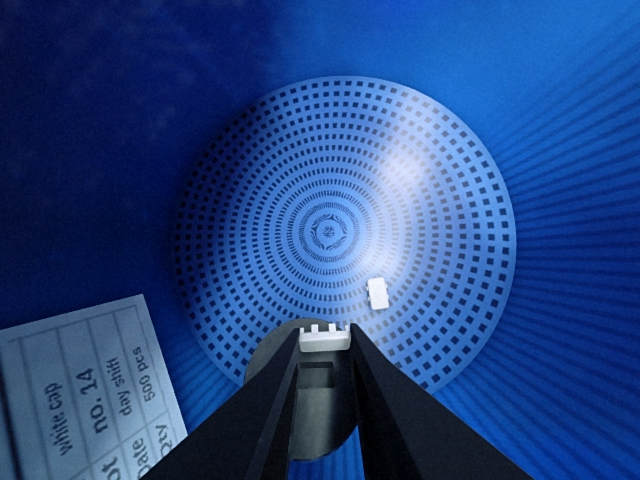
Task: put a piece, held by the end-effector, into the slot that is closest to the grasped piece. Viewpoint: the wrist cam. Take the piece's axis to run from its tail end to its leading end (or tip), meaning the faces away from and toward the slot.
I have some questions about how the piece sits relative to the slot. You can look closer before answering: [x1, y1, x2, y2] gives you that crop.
[230, 280, 400, 450]
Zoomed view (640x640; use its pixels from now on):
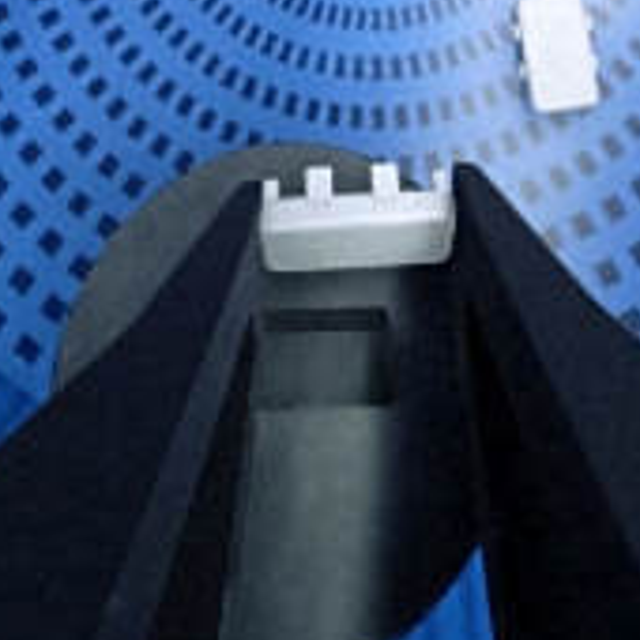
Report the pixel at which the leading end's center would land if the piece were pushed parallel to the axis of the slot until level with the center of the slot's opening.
(356, 253)
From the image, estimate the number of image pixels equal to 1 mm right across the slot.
8.1
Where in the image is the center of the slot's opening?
(283, 357)
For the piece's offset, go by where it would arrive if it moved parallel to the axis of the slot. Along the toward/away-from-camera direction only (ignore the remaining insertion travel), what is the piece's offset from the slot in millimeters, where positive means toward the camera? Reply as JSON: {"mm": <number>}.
{"mm": -11.6}
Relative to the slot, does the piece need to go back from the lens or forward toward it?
Forward toward the lens, 11.6 mm.
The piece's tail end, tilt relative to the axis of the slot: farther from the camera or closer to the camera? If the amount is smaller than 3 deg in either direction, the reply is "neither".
neither
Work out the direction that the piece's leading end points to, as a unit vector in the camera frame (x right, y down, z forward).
[0.01, 0.73, 0.68]
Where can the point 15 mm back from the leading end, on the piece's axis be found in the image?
(356, 193)
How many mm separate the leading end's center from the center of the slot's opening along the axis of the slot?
2.7 mm
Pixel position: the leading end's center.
(356, 245)
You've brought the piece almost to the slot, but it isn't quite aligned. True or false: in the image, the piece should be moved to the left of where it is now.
True
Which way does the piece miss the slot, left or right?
right
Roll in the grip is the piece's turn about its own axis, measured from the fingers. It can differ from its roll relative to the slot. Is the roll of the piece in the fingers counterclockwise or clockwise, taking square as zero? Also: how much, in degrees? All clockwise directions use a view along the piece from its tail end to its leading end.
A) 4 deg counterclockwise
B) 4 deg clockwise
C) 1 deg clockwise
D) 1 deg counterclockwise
A
